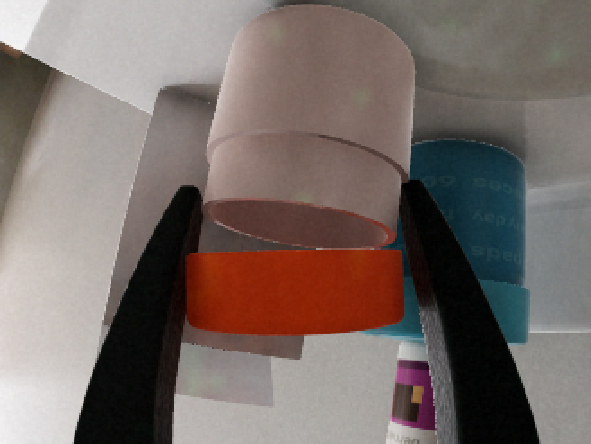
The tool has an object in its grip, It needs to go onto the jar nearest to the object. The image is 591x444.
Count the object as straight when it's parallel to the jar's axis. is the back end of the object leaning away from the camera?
yes
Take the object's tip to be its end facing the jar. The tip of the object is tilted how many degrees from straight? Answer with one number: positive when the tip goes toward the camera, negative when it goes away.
+7.2°
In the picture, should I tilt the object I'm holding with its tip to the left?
No
